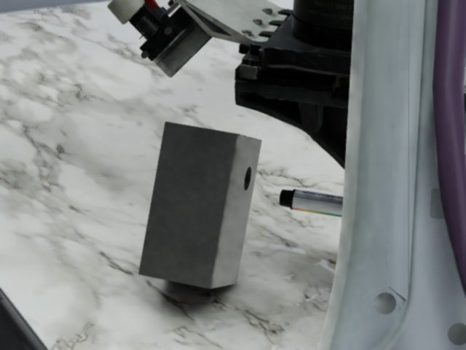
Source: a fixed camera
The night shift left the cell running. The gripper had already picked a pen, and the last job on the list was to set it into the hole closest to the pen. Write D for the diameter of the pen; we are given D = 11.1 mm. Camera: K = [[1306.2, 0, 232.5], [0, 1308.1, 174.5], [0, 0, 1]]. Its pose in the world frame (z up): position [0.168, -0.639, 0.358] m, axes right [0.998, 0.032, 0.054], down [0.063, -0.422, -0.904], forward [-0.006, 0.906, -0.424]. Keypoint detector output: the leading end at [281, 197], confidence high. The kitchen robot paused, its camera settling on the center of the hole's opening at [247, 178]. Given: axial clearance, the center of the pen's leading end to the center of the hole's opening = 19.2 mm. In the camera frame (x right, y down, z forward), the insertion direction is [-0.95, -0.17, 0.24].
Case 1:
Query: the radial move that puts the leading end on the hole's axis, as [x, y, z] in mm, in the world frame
[0.1, 0.2, 7.5]
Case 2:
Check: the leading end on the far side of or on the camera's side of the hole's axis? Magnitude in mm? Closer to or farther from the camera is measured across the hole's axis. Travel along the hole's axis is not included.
Can't tell exactly from this view: somewhere between 0 mm and 10 mm to the far side. A closer look or another angle would help.
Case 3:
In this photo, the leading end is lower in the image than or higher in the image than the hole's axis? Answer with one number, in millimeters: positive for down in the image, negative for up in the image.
7
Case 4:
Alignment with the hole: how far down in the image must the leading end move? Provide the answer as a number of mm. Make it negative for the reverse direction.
-7
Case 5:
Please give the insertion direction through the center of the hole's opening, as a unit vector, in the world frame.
[-0.97, 0.26, 0.00]
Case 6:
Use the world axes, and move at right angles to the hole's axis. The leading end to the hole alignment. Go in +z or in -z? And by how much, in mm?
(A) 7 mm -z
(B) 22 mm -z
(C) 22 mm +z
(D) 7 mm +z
D
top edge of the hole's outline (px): [249, 166]
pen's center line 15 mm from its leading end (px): [308, 201]
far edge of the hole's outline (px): [250, 179]
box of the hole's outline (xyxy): [244, 166, 251, 190]
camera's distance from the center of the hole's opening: 70.1 cm
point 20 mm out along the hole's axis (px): [283, 185]
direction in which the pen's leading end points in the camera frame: [-0.96, -0.15, 0.25]
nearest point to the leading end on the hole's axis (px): [282, 184]
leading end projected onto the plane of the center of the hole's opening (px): [246, 191]
